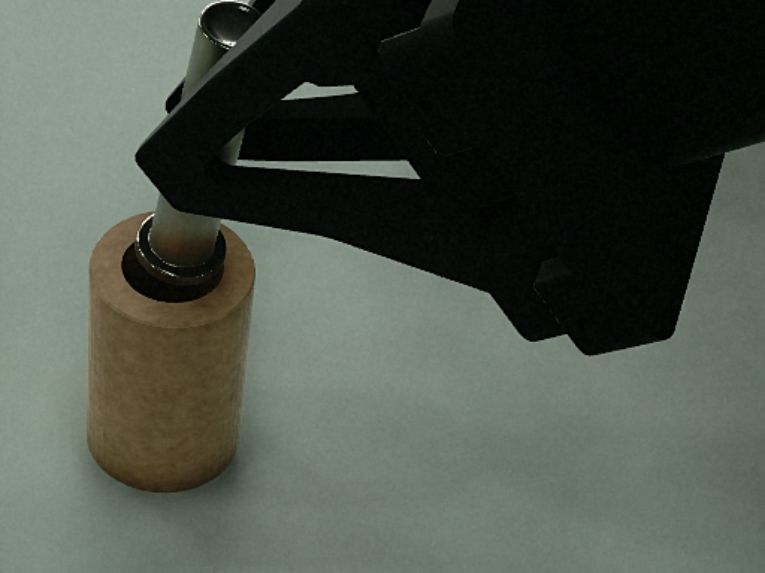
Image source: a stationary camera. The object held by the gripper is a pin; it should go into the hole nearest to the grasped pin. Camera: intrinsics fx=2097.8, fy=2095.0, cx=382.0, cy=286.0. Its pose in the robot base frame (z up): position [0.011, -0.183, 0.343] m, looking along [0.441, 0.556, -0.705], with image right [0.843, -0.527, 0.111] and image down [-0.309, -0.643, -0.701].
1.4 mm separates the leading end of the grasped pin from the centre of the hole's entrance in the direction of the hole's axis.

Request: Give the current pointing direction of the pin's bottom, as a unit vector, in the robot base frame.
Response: [-0.06, 0.14, -0.99]
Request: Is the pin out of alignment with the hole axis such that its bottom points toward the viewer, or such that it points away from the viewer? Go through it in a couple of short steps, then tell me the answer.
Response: If it were straight, the pin would be seen about 46° from end-on
It's seen about 41° from end-on
Its top leans 46 - 41 = 5° toward the viewer, so its bottom points away from the viewer
=> Away
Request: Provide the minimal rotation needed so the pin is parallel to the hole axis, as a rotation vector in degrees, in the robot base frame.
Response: [-8, -3, 0]
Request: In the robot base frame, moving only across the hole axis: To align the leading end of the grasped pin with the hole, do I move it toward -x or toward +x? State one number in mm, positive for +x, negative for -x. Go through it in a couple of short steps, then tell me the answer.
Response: Move to the right ≈ -1.2 mm, along [0.86, -0.51, 0.00]
Move away from the viewer ≈ -2.8 mm, along [0.51, 0.86, 0.00]
x: -1.2 × 0.86 + -2.8 × 0.51 = -2.5 mm
=> -2.5
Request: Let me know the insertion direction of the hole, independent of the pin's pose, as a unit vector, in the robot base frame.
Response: [0.00, 0.00, -1.00]
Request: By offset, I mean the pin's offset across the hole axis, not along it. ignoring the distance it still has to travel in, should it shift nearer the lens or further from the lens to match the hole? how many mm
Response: nearer the lens, 2.8 mm
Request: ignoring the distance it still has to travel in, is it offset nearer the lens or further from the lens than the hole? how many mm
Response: further from the lens, 2.8 mm
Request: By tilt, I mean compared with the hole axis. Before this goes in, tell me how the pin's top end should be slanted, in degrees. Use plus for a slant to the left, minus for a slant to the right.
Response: +7°
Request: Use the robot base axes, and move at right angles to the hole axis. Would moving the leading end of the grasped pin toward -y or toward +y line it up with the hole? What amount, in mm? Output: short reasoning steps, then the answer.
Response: Move to the right ≈ -1.2 mm, along [0.86, -0.51, 0.00]
Move away from the viewer ≈ -2.8 mm, along [0.51, 0.86, 0.00]
y: -1.2 × -0.51 + -2.8 × 0.86 = -1.8 mm
=> 1.8 mm -y
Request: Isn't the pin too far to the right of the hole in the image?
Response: Yes
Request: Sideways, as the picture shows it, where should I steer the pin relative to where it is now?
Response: Further left
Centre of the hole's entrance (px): (172, 266)
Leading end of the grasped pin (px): (179, 251)
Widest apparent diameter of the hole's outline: 103 px
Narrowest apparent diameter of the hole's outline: 72 px
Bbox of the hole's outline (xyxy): [121, 230, 223, 302]
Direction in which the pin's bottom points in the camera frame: [-0.23, 0.62, 0.75]
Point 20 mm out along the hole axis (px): (177, 191)
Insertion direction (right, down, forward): [-0.11, 0.70, 0.70]
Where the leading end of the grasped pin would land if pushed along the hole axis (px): (179, 256)
